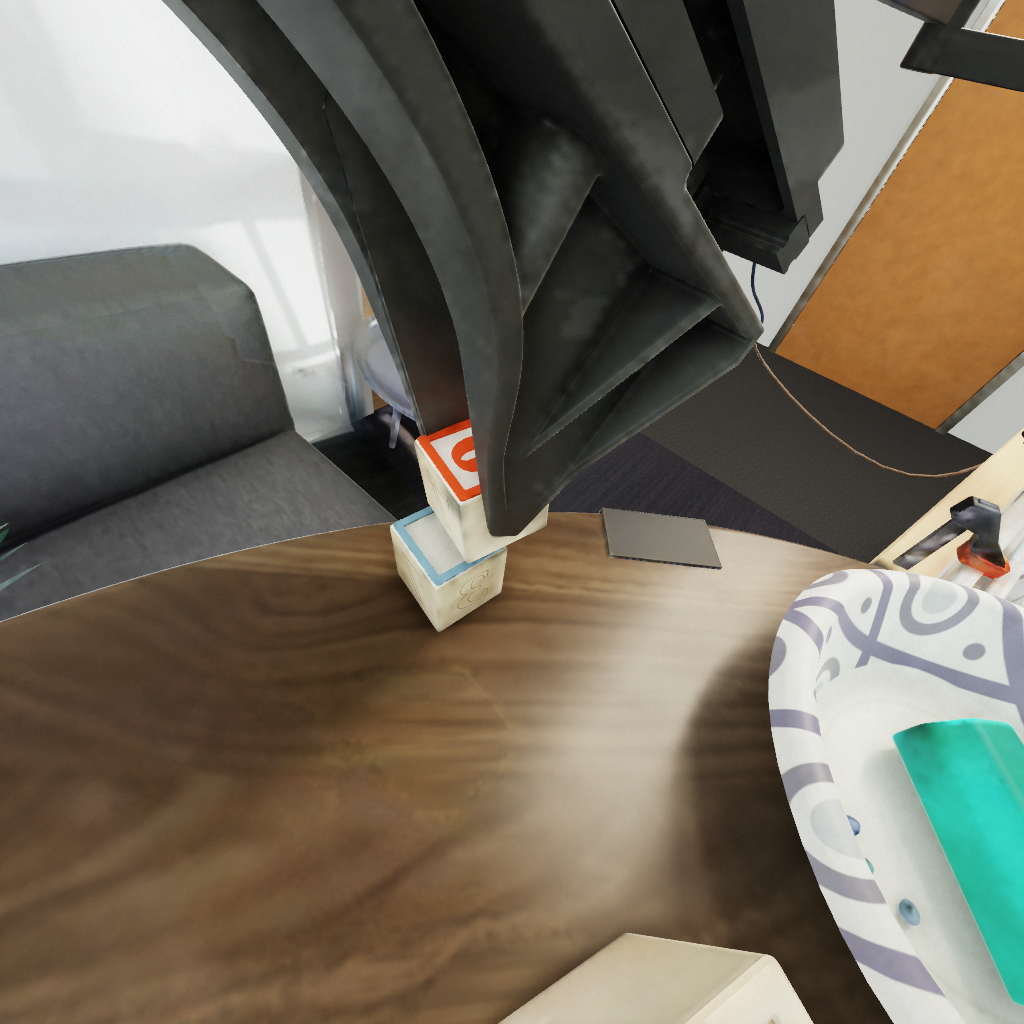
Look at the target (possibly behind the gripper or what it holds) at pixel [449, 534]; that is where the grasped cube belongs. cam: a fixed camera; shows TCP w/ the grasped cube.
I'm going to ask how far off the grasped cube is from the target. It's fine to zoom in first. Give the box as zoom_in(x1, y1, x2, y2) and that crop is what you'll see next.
zoom_in(290, 390, 620, 720)
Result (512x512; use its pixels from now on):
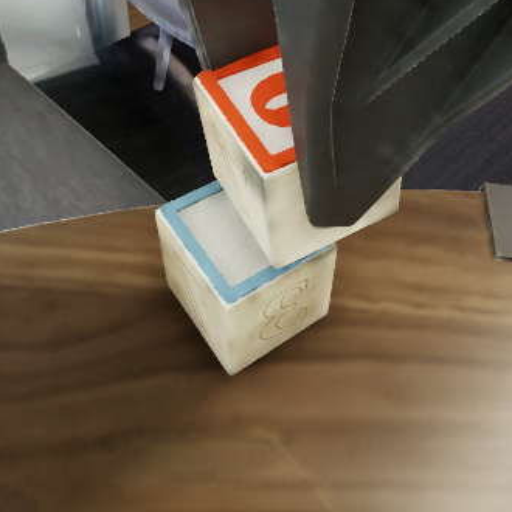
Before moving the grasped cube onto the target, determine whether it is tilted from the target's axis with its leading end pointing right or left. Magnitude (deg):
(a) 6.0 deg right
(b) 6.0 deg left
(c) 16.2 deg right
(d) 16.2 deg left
a
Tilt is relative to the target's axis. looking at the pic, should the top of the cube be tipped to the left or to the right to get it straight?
right
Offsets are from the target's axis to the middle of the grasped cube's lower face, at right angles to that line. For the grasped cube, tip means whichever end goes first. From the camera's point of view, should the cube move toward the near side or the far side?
Toward the near side.
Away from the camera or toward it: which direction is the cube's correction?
Toward the camera.
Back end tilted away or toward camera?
toward
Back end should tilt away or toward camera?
away
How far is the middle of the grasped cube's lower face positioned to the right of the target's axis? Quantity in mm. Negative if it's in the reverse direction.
12
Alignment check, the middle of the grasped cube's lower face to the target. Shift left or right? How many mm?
left, 12 mm
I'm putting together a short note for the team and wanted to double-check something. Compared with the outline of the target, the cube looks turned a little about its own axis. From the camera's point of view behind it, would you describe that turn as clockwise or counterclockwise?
Clockwise
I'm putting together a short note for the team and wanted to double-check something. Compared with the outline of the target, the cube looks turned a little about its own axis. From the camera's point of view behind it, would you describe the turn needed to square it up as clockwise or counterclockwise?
Counterclockwise
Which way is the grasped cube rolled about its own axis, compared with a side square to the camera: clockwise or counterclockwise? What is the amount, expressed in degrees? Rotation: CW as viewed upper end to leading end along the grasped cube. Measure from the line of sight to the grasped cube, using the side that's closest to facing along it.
counterclockwise, 29.8 deg
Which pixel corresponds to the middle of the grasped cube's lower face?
(304, 192)
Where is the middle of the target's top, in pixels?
(246, 224)
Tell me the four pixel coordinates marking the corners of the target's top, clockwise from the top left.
(154, 206), (263, 158), (338, 242), (227, 304)
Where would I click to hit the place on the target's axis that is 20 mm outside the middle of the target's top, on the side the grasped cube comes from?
(251, 160)
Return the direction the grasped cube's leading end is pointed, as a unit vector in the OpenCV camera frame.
[-0.04, 0.64, 0.77]
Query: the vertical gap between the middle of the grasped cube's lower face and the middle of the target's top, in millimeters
4 mm
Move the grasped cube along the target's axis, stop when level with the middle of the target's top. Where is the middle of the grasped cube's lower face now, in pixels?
(302, 205)
